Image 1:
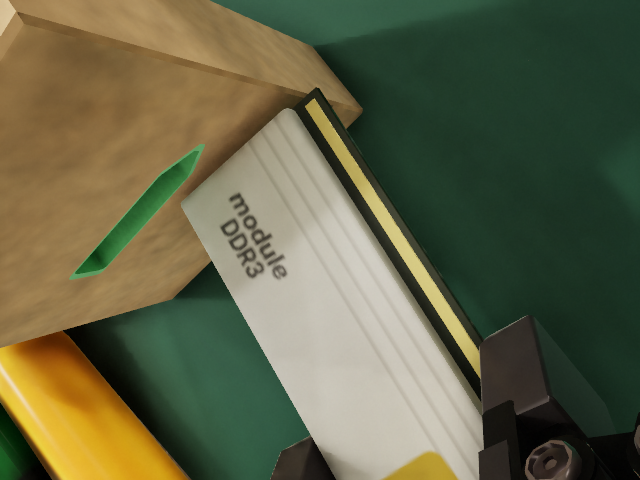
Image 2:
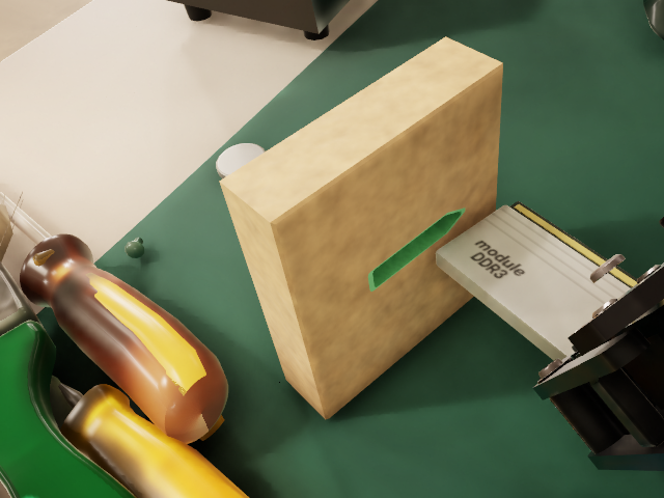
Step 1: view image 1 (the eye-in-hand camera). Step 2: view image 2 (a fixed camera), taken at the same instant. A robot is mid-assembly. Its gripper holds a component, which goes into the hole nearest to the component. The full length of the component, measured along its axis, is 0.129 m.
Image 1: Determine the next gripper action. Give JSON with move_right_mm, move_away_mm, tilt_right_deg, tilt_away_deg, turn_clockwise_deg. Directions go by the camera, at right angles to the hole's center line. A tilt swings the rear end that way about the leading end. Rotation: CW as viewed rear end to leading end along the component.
{"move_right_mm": -20.8, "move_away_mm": 3.5, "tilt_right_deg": 5, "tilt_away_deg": -1, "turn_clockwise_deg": 0}
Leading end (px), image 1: (248, 148)
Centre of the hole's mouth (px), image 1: (139, 215)
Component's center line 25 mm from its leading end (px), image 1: (328, 279)
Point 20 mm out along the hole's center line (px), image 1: (205, 314)
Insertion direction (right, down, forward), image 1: [-0.59, -0.79, 0.20]
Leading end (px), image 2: (477, 229)
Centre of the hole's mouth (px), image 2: (418, 245)
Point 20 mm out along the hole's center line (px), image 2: (478, 287)
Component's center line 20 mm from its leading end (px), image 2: (532, 269)
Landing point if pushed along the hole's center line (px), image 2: (470, 225)
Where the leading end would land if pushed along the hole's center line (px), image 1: (240, 137)
